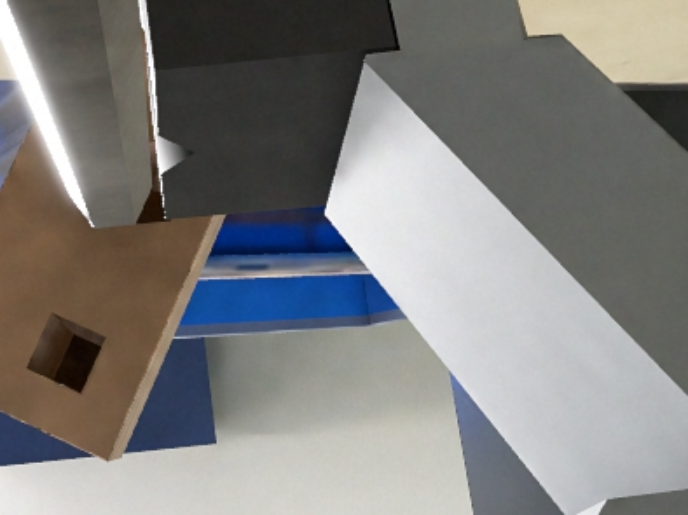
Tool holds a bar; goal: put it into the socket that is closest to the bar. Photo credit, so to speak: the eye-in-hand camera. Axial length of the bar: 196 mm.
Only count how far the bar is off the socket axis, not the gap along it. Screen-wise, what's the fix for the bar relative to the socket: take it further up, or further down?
Take it further up on the screen.

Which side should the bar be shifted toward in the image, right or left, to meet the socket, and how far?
Right, 3.4 mm
